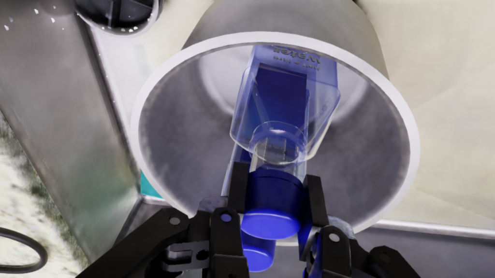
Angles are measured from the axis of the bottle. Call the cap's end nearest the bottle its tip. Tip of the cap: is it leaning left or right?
Left.
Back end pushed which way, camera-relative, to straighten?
Toward the camera.
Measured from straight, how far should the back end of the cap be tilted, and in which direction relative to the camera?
10°, toward the camera
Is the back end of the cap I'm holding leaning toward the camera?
No.
